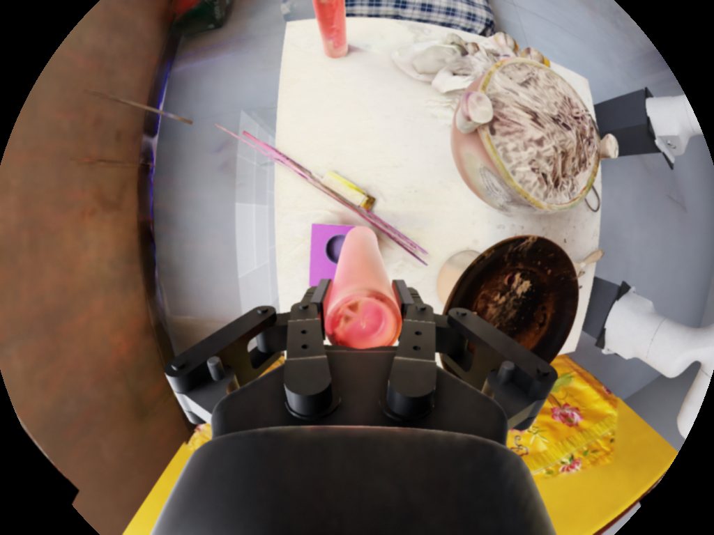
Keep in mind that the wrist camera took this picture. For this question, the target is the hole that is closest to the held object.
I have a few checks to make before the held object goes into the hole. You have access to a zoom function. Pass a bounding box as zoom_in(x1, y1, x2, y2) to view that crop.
zoom_in(290, 170, 410, 290)
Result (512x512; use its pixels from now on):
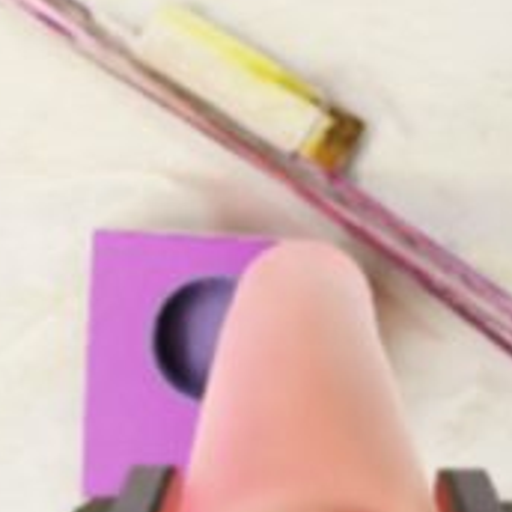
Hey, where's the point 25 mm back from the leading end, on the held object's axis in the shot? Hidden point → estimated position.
[304, 325]
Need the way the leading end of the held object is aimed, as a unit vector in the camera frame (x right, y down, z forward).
[0.00, -0.30, 0.95]
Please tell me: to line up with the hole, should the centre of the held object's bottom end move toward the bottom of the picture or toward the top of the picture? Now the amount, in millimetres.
13 mm down
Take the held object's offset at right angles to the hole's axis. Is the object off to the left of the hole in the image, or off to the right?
It's off to the right.
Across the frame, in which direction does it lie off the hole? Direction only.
right
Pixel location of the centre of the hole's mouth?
[216, 341]
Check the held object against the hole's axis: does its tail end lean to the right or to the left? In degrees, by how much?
0.3° left
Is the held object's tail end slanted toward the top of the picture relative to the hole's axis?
no
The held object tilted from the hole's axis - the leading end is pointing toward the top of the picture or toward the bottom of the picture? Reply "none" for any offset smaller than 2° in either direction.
up
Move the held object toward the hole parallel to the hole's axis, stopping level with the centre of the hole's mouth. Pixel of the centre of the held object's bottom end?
[302, 296]
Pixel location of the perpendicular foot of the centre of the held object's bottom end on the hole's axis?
[211, 354]
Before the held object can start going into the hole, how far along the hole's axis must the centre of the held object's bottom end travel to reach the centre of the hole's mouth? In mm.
Hard to tell when looking along the axis: roughly 8 to 42 mm. A look from the side would settle it.
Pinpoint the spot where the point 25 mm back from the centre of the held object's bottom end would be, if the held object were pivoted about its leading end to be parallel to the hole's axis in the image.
[305, 317]
